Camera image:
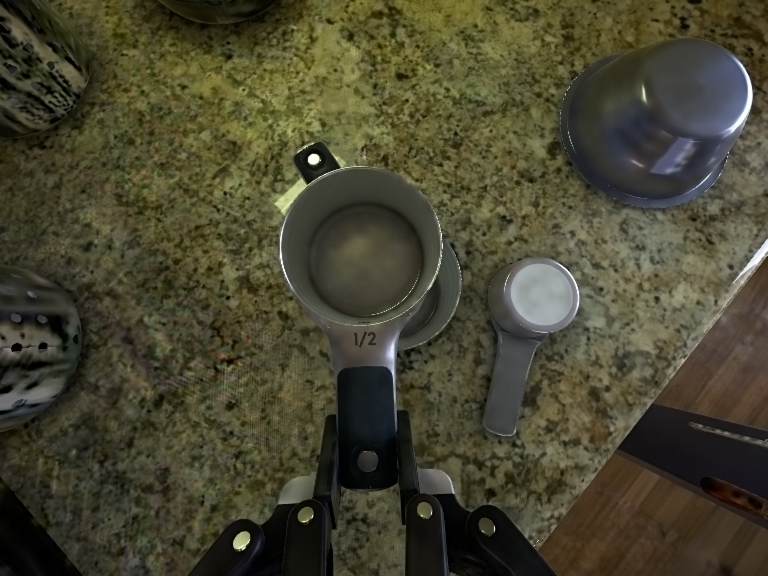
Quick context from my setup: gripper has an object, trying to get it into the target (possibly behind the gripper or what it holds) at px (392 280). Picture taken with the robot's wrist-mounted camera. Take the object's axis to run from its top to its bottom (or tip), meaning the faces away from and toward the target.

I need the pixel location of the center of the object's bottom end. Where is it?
(365, 259)
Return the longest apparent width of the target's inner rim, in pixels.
134
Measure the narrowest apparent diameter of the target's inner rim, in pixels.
131
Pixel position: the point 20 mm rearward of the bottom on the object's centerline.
(362, 251)
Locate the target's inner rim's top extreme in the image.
(392, 216)
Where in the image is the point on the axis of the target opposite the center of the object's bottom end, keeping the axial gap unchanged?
(393, 272)
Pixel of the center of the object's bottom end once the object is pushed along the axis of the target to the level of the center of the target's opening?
(367, 268)
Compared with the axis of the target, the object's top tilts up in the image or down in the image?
down
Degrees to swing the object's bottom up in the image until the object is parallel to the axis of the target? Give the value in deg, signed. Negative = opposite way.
-2.7
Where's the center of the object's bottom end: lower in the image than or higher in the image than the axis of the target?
higher
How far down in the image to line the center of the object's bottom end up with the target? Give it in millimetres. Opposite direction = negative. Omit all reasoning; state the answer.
7.4
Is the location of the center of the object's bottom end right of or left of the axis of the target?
left
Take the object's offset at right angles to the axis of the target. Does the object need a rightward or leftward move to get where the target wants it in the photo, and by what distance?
Rightward, 15.8 mm
